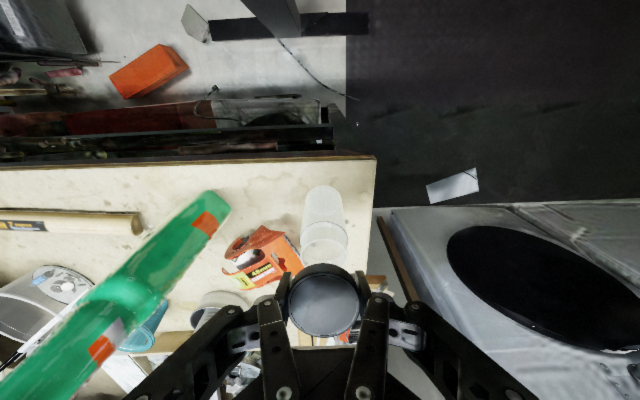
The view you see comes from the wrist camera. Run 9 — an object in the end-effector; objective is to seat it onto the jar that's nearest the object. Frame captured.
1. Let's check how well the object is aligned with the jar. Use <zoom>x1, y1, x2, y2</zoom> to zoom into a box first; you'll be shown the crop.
<zoom>250, 200, 400, 350</zoom>
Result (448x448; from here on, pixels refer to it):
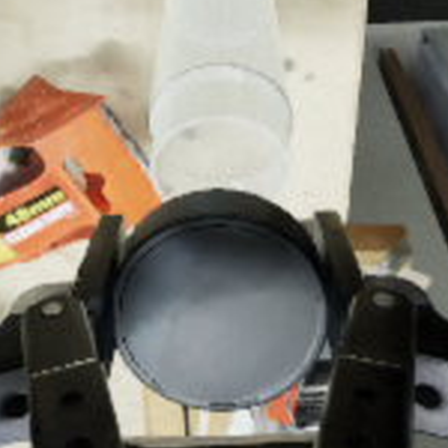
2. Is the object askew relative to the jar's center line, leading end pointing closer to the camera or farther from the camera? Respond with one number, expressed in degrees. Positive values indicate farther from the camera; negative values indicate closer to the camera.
+18
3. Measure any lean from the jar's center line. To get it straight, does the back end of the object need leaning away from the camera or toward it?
Away from the camera
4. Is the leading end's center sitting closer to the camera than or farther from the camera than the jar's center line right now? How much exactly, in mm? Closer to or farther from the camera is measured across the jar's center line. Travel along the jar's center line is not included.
Farther, 5.2 mm
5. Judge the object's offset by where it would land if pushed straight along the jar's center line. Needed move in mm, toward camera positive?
5.2 mm
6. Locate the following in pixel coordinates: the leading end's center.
(219, 284)
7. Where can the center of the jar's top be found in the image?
(220, 172)
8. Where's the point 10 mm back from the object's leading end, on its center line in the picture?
(219, 311)
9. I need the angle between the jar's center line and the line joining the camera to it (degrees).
43°
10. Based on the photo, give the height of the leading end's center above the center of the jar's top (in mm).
33.2 mm
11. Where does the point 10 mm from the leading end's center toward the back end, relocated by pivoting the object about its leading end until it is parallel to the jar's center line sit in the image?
(219, 321)
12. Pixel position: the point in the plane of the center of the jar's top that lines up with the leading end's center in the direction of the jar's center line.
(219, 185)
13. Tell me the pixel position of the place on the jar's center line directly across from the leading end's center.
(221, 269)
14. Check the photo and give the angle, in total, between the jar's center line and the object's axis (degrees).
18°
